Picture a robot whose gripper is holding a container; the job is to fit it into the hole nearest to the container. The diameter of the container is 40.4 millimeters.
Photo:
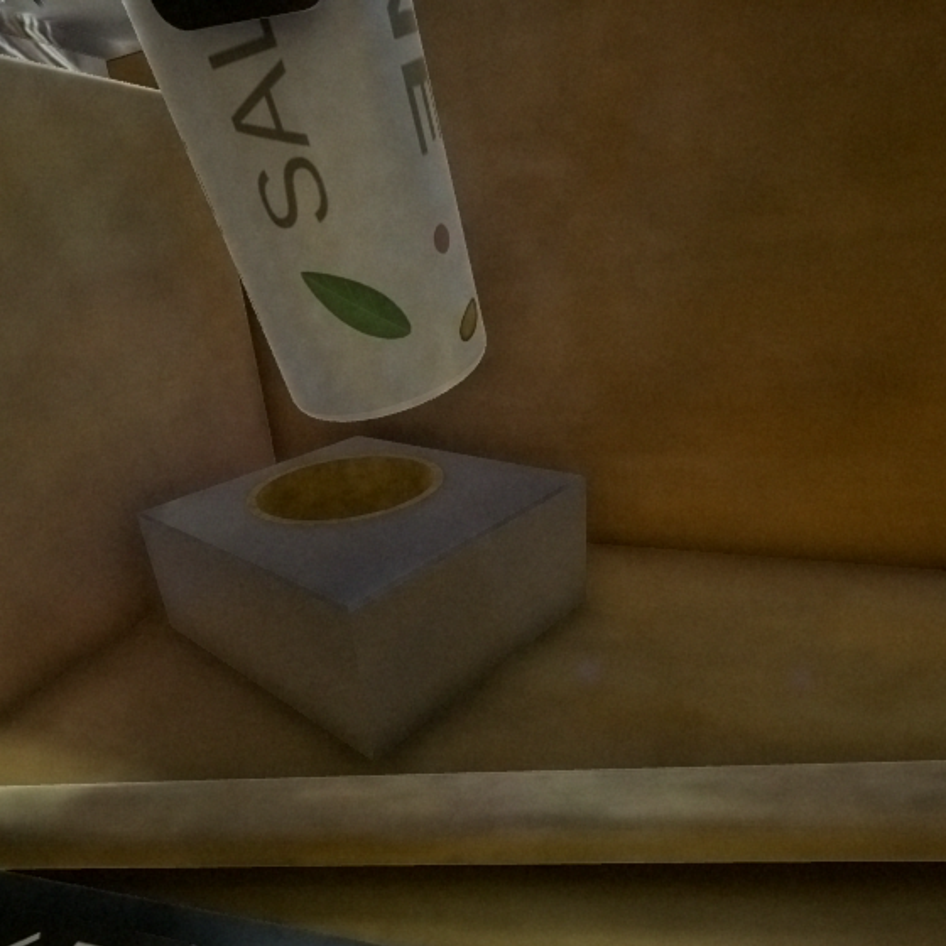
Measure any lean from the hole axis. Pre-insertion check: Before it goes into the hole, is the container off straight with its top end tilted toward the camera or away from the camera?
Its top end is tilted 12° toward the camera.
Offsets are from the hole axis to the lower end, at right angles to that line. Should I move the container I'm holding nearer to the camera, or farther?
I should move it farther.
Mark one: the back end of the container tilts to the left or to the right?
left
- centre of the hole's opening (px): (345, 484)
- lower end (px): (390, 373)
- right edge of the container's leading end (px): (485, 342)
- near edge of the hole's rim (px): (346, 517)
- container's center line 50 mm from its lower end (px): (296, 81)
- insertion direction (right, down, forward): [0.10, 0.90, 0.42]
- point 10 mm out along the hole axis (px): (338, 442)
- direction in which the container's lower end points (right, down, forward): [0.27, 0.76, 0.60]
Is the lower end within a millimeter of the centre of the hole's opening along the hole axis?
no
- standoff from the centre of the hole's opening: 25.2 mm
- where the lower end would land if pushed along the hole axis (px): (404, 489)
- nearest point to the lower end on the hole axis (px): (327, 373)
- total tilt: 16 deg
